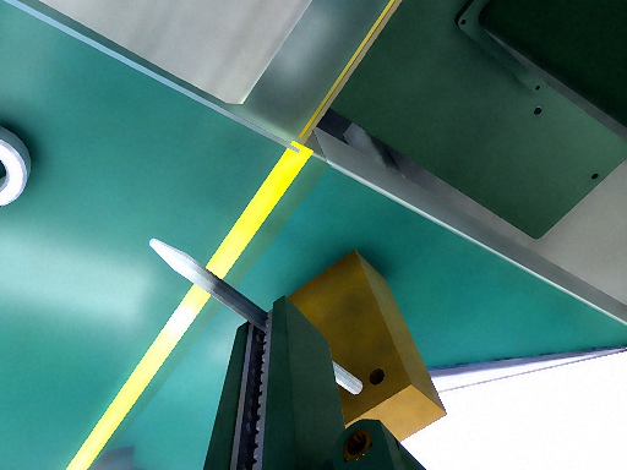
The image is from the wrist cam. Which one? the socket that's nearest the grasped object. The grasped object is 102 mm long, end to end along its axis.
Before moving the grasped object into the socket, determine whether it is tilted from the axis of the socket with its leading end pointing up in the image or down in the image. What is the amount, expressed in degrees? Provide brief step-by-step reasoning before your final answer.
Leading end at [357, 388]
50 mm back along its center line: [275, 329]
If it were straight, that would be at [273, 327]
The difference has a component of 0.4 px down in the image
At about 3.17 px/mm, that's 0.4 / 3.17 = 0.1 mm
Its rear end leans asin(0.1 / 50) = 0° that way
Answer: 0°
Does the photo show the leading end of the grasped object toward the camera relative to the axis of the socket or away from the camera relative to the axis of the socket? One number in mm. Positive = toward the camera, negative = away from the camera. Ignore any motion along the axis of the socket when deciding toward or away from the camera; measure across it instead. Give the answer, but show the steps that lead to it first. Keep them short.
Leading end at [357, 388], socket at [376, 376]
Gap along the axis ≈ 0.8 mm
Pushed straight in, it lands at [359, 389]
Its miss has a component of 7.5 px away from the camera
Scale that way ≈ 2.1 px/mm
Offset = 7.5 / 2.1 = 3.6 mm
Answer: -3.6
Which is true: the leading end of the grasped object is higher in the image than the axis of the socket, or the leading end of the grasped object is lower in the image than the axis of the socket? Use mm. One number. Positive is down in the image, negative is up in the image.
7.6
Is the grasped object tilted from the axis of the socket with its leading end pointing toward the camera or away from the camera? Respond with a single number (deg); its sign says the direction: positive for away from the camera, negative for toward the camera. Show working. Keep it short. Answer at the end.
Leading end at [357, 388]
50 mm back along its center line: [275, 329]
If it were straight, that would be at [273, 327]
The difference has a component of 2.2 px toward the camera
At about 1.97 px/mm, that's 2.2 / 1.97 = 1.1 mm
Its rear end leans asin(1.1 / 50) = 1° that way, so its leading end points away from the camera
Answer: 1
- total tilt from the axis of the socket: 1°
